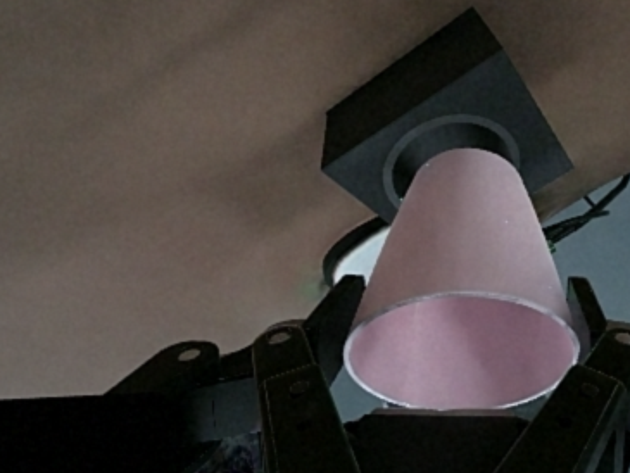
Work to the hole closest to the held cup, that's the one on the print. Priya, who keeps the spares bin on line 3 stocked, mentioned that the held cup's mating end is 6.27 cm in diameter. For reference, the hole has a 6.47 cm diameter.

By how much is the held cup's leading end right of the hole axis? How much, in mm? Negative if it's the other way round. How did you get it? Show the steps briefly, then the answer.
Leading end at (468, 190), hole at (454, 174)
Gap along the axis ≈ 18.2 mm
Pushed straight in, it lands at (461, 167)
Its miss has a component of 8.3 px right
Scale that way ≈ 1.89 px/mm
Offset = 8.3 / 1.89 = 4.4 mm
=> 4.4
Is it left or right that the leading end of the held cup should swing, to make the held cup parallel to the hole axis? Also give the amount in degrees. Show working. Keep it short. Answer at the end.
Leading end at (468, 190)
50 mm back along its center line: (466, 274)
If it were straight, that would be at (494, 272)
The difference has a component of 27.6 px left
At about 2.55 px/mm, that's 27.6 / 2.55 = 10.8 mm
Its back end leans asin(10.8 / 50) = 12° that way, so its leading end points right
=> 12 deg left
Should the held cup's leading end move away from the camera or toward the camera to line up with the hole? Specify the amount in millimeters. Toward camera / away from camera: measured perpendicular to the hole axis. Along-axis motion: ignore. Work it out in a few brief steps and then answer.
Leading end at (468, 190), hole at (454, 174)
Gap along the axis ≈ 18.2 mm
Pushed straight in, it lands at (461, 167)
Its miss has a component of 4.3 px toward the camera
Scale that way ≈ 1.44 px/mm
Offset = 4.3 / 1.44 = 3.0 mm
=> 3.0 mm away
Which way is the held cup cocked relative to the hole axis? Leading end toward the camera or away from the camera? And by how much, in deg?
3 deg away
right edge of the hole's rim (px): (511, 156)
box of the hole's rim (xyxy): [392, 122, 511, 217]
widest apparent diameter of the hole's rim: 122 px
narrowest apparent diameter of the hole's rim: 92 px
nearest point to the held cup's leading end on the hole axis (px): (460, 197)
